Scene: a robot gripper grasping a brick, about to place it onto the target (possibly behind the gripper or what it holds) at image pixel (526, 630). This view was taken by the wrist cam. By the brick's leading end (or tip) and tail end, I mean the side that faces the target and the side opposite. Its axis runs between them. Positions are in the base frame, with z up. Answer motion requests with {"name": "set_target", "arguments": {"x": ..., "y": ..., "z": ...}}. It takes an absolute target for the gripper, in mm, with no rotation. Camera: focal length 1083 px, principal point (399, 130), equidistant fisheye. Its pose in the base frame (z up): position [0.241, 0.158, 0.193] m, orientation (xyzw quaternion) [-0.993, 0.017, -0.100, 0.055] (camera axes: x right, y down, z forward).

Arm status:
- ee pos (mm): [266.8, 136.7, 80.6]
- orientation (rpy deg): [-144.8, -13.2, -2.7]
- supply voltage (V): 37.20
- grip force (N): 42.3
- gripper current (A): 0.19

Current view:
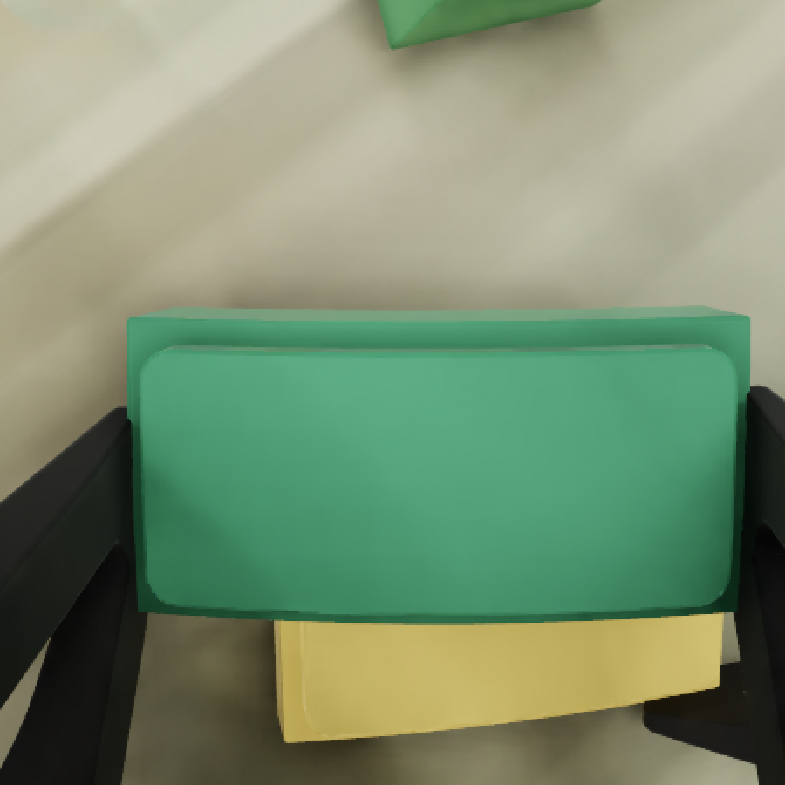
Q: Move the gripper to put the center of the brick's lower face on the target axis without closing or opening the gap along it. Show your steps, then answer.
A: Now at [266.8, 136.7, 80.6]
Move by [12.8, -28.4, 0.0]
x: 266.8 + 12.8 = 279.6
y: 136.7 - 28.4 = 108.3
z: 80.6 + 0.0 = 80.6
Answer: {"name": "set_target", "arguments": {"x": 279.6, "y": 108.3, "z": 80.6}}
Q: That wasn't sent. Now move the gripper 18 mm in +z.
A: {"name": "set_target", "arguments": {"x": 266.8, "y": 136.7, "z": 98.6}}
